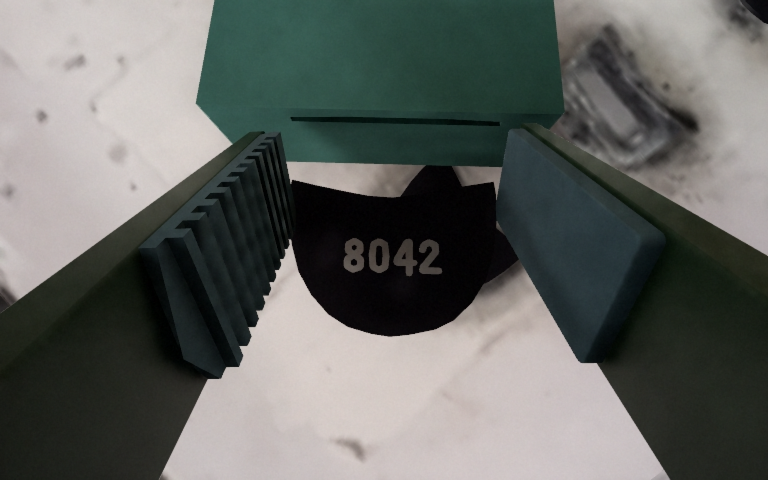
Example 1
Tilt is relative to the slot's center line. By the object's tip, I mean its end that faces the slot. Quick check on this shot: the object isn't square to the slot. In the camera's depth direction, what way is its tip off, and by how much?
Toward the camera, 9°
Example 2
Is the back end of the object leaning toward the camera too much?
No
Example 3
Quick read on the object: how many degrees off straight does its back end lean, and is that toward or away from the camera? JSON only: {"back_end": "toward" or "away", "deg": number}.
{"back_end": "away", "deg": 9}
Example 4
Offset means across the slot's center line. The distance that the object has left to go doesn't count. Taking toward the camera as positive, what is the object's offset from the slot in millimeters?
-4.3 mm
